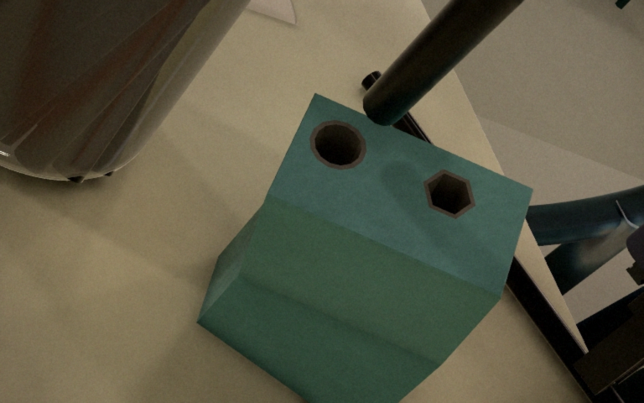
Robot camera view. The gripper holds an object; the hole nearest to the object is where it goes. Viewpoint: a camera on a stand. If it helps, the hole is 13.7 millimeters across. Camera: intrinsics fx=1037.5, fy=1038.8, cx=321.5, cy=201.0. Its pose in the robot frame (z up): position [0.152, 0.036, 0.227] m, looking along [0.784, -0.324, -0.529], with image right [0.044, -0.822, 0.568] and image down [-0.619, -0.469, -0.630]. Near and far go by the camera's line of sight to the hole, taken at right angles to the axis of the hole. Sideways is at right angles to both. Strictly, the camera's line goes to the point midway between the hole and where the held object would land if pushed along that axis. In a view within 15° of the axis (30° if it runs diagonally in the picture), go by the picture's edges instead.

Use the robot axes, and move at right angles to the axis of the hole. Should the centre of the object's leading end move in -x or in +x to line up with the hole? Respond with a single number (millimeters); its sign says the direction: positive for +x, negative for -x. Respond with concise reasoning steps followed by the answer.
Move right ≈ -6.8 mm, along [-0.22, -0.94, 0.26]
Move away from the camera ≈ -4.0 mm, along [0.91, -0.10, 0.41]
x: -6.8 × -0.22 + -4.0 × 0.91 = -2.1 mm
Answer: -2.1
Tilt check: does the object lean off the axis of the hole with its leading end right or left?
Left
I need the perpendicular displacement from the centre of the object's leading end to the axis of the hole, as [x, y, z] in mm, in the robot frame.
[-2.1, 6.8, -3.4]
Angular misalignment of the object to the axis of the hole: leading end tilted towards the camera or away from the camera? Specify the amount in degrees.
Away, 9°
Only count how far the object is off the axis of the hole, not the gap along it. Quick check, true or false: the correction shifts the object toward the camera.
True
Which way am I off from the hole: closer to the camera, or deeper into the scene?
Deeper into the scene.
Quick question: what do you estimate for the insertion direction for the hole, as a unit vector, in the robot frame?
[0.36, -0.32, -0.88]
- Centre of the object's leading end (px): (382, 105)
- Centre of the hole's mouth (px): (338, 144)
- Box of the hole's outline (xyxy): [314, 124, 361, 165]
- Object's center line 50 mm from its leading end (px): (463, 23)
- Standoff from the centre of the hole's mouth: 19.4 mm
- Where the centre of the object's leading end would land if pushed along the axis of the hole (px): (364, 144)
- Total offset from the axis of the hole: 7.9 mm
